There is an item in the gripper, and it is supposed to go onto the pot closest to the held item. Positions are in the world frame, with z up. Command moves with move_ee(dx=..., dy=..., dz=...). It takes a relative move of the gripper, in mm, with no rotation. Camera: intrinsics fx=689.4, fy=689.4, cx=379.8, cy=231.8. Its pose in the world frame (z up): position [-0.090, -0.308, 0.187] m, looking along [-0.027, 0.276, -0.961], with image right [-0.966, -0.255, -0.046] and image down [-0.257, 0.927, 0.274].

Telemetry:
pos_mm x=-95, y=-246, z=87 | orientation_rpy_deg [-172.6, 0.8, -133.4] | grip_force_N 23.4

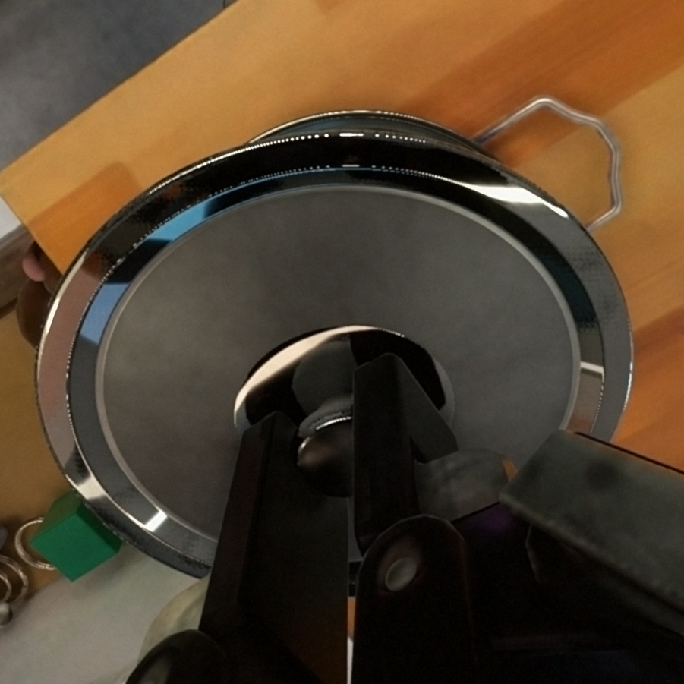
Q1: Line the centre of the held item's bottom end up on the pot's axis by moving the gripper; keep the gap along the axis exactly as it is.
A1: move_ee(dx=-1, dy=6, dz=0)

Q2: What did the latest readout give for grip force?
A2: 23.4 N
